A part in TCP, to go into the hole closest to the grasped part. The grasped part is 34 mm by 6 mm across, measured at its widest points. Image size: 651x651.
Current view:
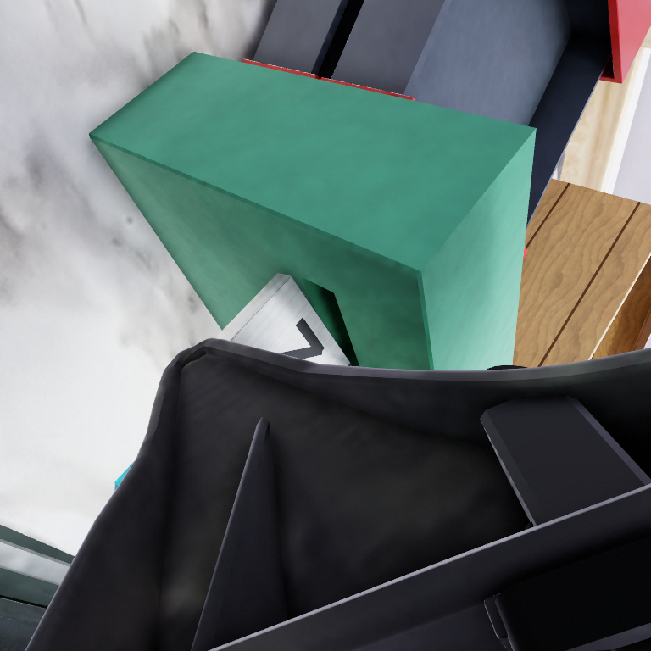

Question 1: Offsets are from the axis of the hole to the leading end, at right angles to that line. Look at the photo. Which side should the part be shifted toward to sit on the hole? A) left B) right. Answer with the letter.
B
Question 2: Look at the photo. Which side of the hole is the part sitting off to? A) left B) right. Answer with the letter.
A
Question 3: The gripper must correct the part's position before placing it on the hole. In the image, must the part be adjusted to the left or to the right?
To the right
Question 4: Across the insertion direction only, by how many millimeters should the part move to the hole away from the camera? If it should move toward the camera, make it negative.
-2.0 mm
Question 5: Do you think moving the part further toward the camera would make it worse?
No
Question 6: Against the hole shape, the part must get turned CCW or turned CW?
CW
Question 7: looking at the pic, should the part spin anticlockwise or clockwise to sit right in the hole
clockwise
